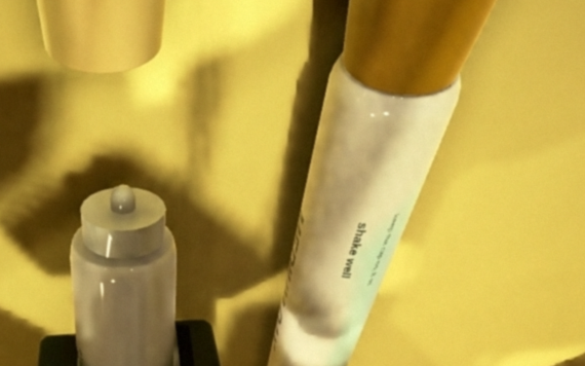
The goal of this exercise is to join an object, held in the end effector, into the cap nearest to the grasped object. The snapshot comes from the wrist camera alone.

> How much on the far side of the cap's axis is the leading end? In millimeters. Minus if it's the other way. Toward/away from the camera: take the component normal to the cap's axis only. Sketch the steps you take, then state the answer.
Leading end at (122, 186), cap at (103, 42)
Gap along the axis ≈ 18.8 mm
Pushed straight in, it lands at (121, 65)
Its miss has a component of 23.2 px to the near side
Scale that way ≈ 4.29 px/mm
Offset = 23.2 / 4.29 = 5.4 mm
=> -5.4

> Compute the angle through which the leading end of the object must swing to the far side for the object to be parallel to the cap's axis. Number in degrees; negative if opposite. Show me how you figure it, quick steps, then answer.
Leading end at (122, 186)
30 mm back along its center line: (126, 342)
If it were straight, that would be at (123, 313)
The difference has a component of 31.4 px to the near side
At about 4.68 px/mm, that's 31.4 / 4.68 = 6.7 mm
Its tail end leans asin(6.7 / 30) = 13° that way, so its leading end points to the far side
=> -13

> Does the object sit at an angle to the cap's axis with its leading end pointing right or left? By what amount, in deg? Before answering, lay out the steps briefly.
Leading end at (122, 186)
30 mm back along its center line: (126, 342)
If it were straight, that would be at (123, 313)
The difference has a component of 1.2 px right
At about 5.71 px/mm, that's 1.2 / 5.71 = 0.2 mm
Its tail end leans asin(0.2 / 30) = 0° that way
=> 0 degrees

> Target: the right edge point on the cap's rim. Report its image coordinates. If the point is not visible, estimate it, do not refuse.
(156, 42)
